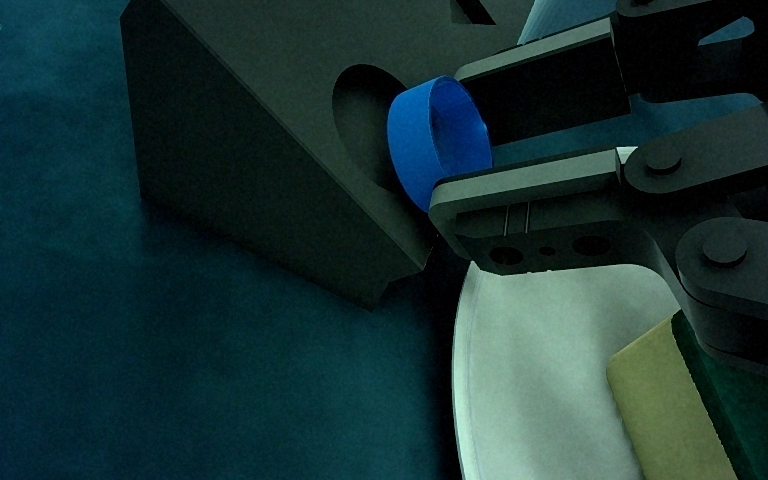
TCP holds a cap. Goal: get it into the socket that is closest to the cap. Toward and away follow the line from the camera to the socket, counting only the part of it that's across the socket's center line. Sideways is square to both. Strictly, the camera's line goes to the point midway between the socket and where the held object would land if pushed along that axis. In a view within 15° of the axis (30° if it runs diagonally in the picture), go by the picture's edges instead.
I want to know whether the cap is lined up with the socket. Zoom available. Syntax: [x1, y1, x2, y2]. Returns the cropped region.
[210, 20, 540, 350]
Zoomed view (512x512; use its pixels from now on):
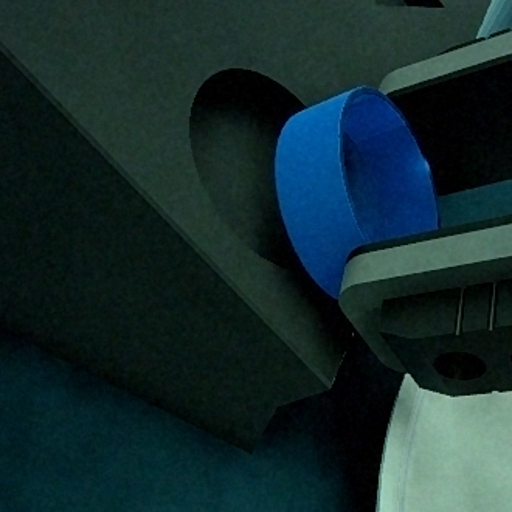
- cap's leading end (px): (332, 207)
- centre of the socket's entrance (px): (275, 168)
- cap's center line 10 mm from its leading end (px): (390, 188)
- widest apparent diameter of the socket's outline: 220 px
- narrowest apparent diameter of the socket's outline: 132 px
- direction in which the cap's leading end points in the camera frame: [-0.80, 0.19, 0.57]

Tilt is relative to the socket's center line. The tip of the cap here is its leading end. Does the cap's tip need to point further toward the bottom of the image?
Yes

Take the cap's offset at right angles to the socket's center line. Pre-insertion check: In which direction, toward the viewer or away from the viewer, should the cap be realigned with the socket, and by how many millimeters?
Toward the viewer, 2.8 mm

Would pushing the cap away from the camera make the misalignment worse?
Yes

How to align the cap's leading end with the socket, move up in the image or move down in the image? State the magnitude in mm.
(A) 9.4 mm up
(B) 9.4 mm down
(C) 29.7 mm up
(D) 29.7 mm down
A

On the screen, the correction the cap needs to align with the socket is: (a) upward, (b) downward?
(a) upward

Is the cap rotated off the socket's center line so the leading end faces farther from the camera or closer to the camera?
closer

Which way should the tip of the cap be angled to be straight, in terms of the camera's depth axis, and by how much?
Away from the camera, 6°
